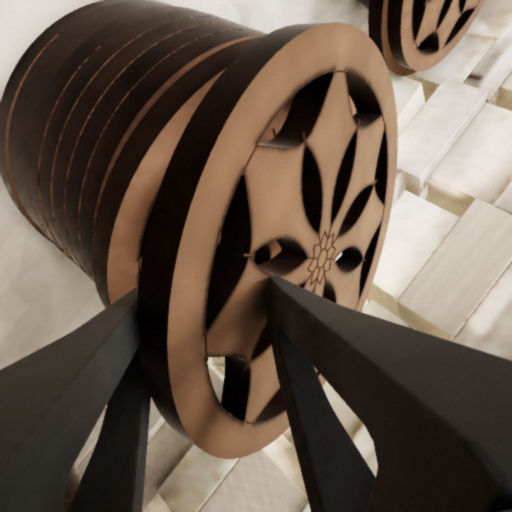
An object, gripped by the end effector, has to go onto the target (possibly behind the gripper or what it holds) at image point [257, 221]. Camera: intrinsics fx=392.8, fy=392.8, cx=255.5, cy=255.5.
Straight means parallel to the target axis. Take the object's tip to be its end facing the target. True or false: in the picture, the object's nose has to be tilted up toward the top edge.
True

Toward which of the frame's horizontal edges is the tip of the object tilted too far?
Toward the bottom edge

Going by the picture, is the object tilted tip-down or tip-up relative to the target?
tip-down

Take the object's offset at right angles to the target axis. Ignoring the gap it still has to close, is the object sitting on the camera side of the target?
Yes

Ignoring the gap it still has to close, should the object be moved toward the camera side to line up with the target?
No

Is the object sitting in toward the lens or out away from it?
in
